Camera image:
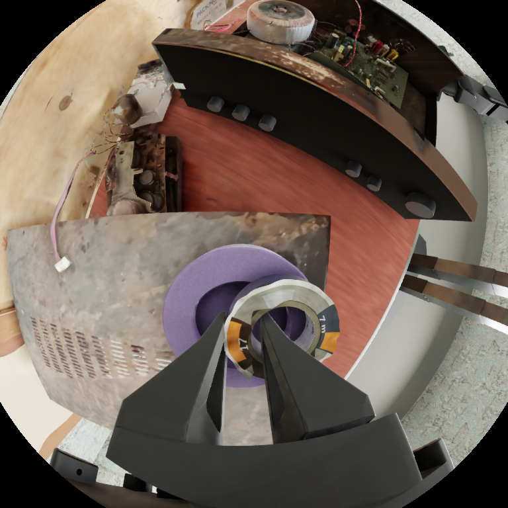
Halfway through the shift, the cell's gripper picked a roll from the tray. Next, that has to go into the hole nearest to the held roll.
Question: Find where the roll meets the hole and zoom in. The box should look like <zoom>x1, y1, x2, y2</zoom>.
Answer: <zoom>130, 160, 390, 420</zoom>
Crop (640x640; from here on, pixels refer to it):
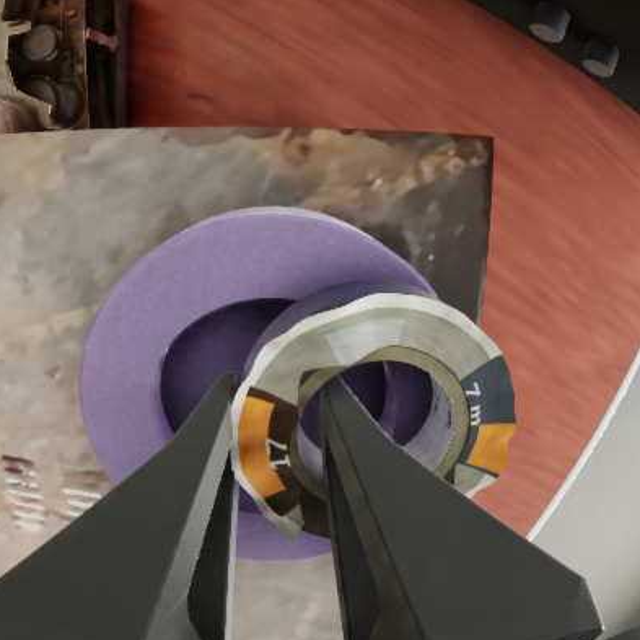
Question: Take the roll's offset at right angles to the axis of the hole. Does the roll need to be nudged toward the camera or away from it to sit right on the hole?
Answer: Away from it
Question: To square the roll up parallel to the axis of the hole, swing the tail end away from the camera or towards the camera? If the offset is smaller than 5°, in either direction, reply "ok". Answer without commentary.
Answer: ok
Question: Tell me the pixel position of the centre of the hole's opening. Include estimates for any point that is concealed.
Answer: [272, 418]
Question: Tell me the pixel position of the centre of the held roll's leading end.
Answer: [365, 401]
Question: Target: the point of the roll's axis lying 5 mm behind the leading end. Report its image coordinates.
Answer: [368, 409]
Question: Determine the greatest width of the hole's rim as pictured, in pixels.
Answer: 247 px
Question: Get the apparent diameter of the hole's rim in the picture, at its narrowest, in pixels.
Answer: 216 px
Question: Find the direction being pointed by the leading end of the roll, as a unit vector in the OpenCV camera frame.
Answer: [-0.04, -0.09, 1.00]
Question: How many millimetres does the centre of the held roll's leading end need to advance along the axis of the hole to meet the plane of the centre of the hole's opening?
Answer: 2.9 mm
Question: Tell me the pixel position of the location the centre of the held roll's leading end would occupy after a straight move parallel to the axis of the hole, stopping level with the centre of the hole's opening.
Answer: [363, 396]
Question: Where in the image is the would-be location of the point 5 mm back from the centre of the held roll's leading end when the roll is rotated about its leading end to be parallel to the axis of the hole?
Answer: [368, 410]
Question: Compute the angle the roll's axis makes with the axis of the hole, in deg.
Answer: 1°
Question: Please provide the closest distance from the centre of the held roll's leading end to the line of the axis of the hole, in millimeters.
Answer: 23.3 mm
